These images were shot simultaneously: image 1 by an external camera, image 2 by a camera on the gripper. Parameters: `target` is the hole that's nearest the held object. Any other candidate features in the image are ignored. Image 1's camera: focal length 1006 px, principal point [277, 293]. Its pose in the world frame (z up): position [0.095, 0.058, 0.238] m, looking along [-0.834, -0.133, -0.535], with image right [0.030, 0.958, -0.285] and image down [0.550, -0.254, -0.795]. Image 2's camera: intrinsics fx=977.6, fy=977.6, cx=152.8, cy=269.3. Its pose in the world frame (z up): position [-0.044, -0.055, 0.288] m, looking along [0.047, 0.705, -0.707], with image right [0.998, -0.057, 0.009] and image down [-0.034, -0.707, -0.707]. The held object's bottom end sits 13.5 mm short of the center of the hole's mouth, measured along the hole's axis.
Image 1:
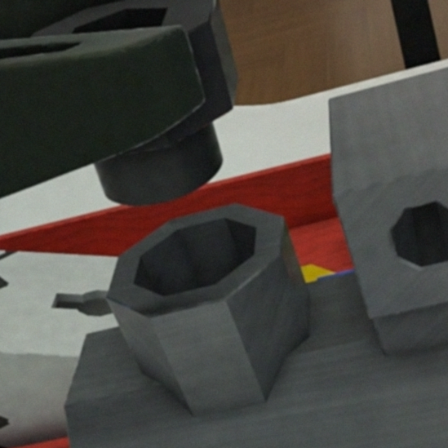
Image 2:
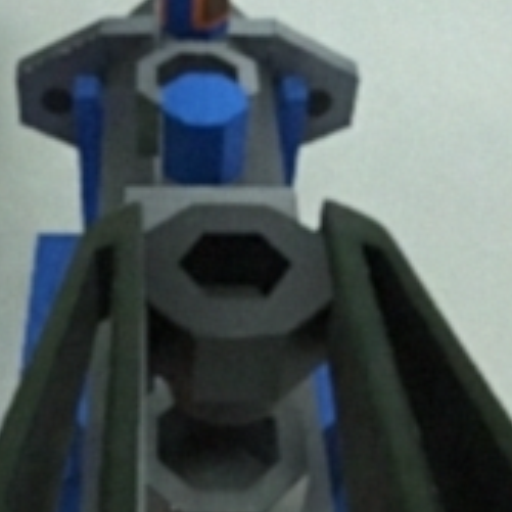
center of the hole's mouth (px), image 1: [195, 255]
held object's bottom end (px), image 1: [163, 175]
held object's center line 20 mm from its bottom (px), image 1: [119, 35]
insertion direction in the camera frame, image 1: [0.28, 0.80, 0.54]
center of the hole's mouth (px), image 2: [217, 438]
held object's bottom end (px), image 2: [226, 379]
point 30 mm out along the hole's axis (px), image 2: [230, 298]
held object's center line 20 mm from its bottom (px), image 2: [234, 269]
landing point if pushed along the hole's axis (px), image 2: [220, 437]
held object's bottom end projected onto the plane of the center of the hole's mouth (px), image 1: [196, 256]
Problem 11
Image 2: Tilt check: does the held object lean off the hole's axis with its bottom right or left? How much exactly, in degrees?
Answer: right, 1°
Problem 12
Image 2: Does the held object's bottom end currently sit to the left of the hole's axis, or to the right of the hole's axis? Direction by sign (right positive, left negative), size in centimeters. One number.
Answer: 0.0
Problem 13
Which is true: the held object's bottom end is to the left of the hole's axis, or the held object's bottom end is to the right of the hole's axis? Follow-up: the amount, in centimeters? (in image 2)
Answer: 0.0 cm
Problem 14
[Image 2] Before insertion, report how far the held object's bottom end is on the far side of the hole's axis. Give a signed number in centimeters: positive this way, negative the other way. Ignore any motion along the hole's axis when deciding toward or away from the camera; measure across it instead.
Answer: 0.0
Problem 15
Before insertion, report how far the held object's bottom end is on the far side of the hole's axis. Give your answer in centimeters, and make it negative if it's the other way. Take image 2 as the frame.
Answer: 0.0
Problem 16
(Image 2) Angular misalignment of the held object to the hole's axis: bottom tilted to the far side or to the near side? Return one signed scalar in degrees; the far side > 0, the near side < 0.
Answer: -4
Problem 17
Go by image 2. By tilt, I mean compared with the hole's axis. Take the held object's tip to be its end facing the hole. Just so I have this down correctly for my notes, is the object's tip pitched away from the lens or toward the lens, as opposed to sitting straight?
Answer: Toward
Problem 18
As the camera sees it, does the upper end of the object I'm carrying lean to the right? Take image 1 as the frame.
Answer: Yes
